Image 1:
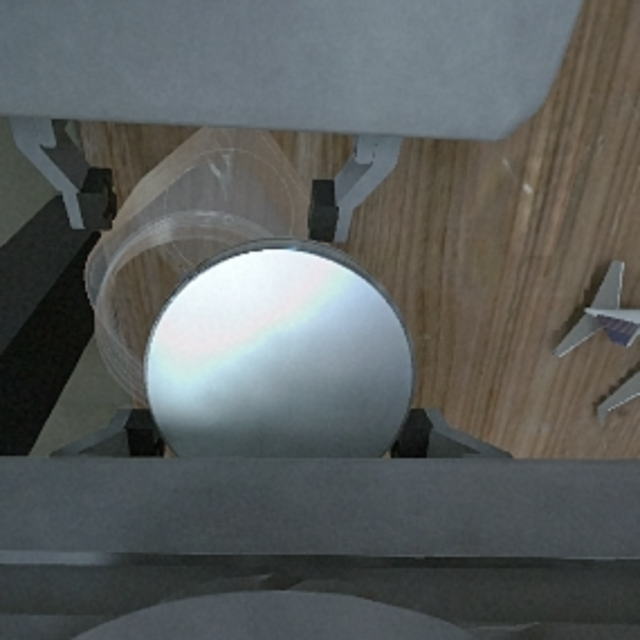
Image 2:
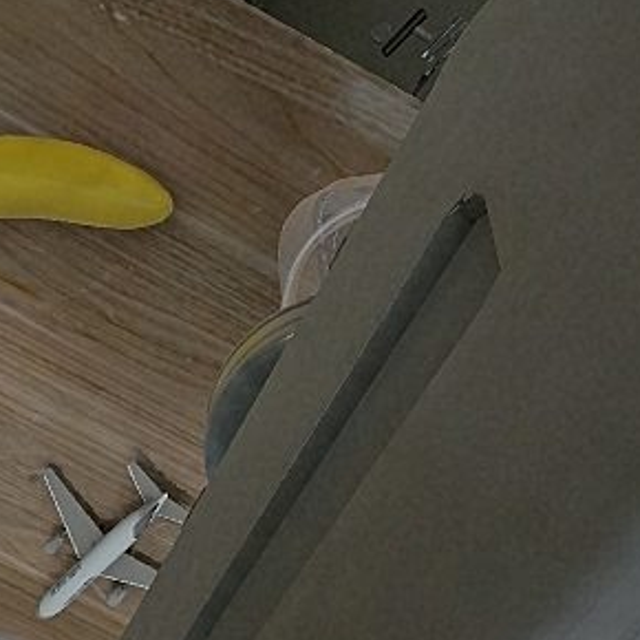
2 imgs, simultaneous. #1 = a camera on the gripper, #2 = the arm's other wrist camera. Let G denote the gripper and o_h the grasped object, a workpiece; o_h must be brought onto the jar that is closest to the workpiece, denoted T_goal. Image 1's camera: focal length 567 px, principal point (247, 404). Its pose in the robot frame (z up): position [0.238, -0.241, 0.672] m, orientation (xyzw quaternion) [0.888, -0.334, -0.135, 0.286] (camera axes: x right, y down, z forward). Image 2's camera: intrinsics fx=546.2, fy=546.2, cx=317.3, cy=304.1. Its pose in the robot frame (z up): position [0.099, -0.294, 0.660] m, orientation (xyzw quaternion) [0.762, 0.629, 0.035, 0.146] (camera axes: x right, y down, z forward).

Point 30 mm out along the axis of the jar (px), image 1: (190, 389)

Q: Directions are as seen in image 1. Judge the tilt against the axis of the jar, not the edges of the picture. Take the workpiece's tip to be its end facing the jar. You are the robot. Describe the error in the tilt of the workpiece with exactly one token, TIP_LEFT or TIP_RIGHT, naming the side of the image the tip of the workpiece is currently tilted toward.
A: TIP_RIGHT

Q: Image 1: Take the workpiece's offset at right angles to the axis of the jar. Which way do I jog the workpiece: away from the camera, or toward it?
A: away

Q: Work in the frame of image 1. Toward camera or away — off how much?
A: 3 mm toward the camera.
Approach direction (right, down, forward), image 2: [0.13, -0.27, 0.95]
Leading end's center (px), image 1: (277, 369)
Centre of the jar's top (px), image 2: (401, 328)
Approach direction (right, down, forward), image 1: [0.05, -0.60, 0.80]
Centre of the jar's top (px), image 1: (201, 340)
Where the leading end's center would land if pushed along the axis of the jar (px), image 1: (278, 340)
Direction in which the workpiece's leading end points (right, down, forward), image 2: [-0.08, -0.37, 0.92]

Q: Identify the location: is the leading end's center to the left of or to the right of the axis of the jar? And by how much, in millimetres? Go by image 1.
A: 27 mm right
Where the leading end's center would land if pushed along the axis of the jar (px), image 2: (356, 396)
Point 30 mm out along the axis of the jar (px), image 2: (403, 365)
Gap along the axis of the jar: 18 mm

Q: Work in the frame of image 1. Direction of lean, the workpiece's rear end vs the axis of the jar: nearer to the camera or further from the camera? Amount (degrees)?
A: 13° nearer
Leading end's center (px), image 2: (352, 423)
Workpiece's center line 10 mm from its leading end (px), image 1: (277, 380)
